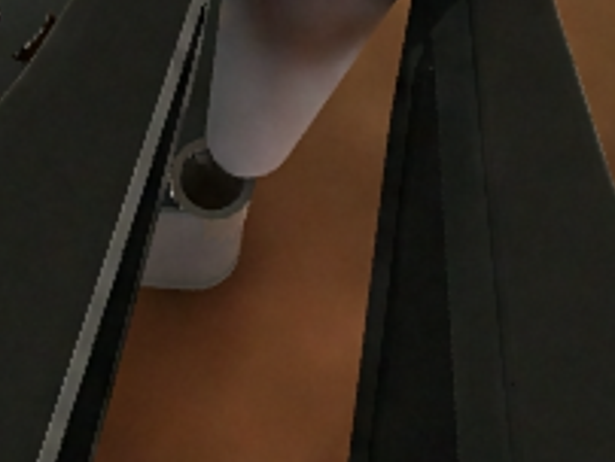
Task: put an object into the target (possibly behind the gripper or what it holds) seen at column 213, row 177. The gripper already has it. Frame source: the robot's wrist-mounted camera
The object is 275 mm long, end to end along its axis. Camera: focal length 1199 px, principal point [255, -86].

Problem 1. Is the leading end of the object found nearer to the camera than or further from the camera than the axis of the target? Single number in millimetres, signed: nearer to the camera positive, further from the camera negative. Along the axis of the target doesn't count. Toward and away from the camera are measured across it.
-7

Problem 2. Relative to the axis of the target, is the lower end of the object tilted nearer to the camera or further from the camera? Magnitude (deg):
11 degrees further

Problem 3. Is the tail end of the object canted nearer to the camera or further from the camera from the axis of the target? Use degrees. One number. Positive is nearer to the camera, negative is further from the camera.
11
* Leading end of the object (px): [245, 144]
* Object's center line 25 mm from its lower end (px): [251, 126]
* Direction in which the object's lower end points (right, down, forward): [-0.06, 0.31, 0.95]
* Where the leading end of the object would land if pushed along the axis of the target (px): [243, 150]
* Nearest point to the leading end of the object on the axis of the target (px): [214, 171]
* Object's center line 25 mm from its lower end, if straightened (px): [257, 101]
